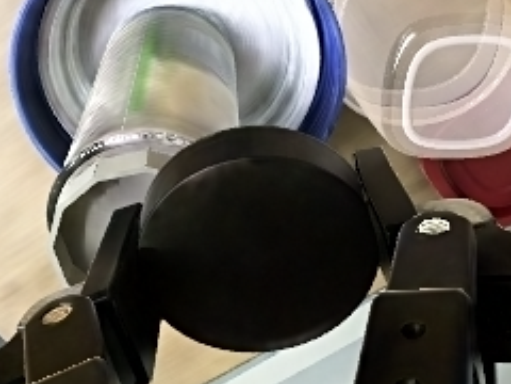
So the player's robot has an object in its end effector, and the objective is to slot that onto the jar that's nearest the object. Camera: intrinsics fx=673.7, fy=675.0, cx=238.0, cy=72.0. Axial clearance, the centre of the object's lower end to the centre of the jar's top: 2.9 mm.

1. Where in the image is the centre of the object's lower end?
(255, 225)

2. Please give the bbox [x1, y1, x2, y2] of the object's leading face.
[140, 124, 369, 314]

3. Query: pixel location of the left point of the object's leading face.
(140, 225)

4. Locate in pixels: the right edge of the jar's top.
(241, 249)

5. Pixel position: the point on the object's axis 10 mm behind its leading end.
(259, 255)

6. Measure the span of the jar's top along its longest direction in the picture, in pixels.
193

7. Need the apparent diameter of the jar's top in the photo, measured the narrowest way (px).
153

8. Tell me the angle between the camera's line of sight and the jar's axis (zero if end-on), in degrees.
40

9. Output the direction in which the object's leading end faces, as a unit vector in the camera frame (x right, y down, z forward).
[-0.04, -0.41, 0.91]

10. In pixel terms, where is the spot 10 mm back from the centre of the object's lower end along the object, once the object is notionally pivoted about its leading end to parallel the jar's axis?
(258, 256)

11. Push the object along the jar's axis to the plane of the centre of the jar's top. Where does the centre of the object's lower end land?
(254, 217)

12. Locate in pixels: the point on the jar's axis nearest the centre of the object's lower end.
(143, 258)

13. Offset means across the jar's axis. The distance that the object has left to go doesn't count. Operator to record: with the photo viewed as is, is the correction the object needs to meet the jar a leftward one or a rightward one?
Leftward

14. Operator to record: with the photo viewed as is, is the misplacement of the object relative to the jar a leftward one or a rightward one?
Rightward

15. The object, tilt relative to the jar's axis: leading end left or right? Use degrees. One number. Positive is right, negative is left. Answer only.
0

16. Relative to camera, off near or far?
Near

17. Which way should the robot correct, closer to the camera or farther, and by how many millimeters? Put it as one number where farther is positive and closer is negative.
+9.0 mm

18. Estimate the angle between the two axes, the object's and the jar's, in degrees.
1

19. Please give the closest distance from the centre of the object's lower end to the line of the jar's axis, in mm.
26.1
